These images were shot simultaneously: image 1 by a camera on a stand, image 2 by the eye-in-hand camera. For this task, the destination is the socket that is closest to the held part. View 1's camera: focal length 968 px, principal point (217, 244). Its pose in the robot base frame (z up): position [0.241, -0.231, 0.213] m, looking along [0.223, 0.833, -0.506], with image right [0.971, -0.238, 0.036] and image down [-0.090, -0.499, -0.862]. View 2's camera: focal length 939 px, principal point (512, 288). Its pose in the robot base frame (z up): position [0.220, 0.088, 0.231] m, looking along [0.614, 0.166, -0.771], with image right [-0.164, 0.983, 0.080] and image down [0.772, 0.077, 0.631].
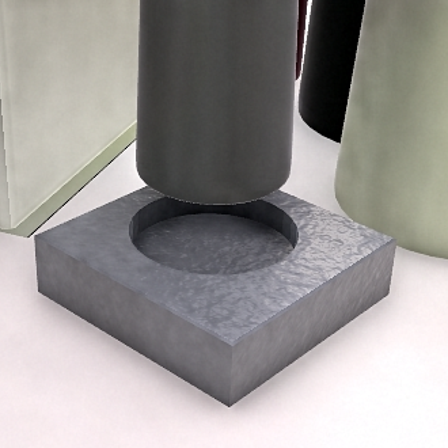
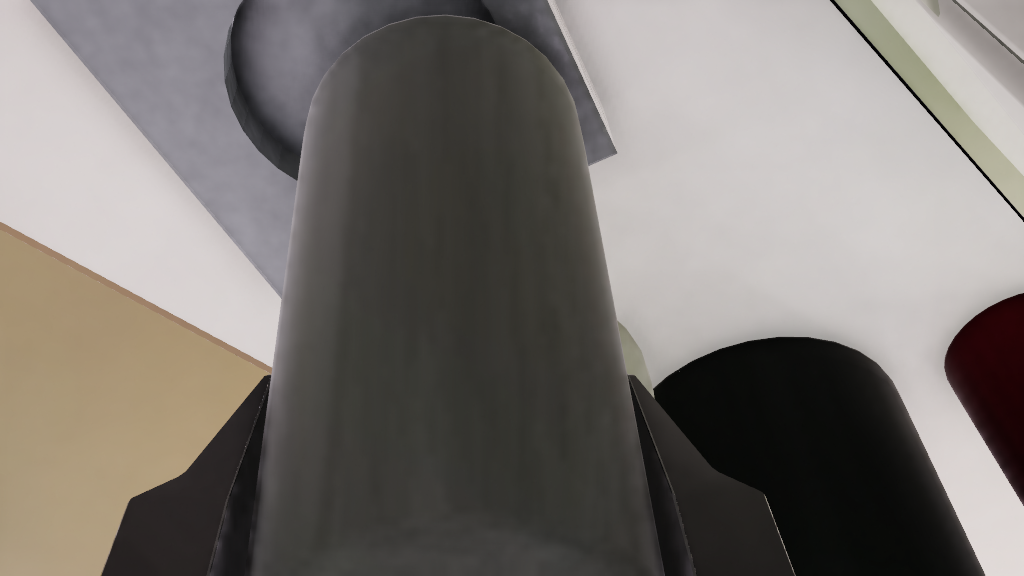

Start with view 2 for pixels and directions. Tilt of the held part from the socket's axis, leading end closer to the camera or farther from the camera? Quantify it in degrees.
0°
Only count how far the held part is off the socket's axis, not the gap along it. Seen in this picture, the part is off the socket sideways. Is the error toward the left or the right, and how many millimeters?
Toward the right, 17.6 mm
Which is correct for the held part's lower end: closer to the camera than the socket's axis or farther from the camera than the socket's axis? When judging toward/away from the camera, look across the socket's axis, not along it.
farther
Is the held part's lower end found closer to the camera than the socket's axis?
no
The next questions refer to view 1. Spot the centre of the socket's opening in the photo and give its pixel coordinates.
(213, 229)
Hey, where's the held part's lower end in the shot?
(213, 169)
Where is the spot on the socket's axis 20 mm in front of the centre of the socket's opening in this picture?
(215, 184)
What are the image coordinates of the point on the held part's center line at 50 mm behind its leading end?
(217, 49)
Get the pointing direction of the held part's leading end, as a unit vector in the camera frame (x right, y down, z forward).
[-0.03, 0.86, 0.51]
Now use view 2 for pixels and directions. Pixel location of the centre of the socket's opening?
(369, 83)
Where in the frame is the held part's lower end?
(444, 141)
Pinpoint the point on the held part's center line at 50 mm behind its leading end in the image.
(448, 276)
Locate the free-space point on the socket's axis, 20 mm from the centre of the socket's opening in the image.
(365, 125)
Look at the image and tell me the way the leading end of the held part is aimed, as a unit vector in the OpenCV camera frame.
[-0.07, -0.63, 0.78]
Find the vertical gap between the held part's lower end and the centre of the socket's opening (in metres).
0.0170 m
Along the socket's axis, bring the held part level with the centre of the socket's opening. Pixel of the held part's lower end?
(442, 105)
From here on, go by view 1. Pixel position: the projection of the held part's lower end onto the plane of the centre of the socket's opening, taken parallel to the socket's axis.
(211, 207)
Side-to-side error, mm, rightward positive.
-1.1 mm
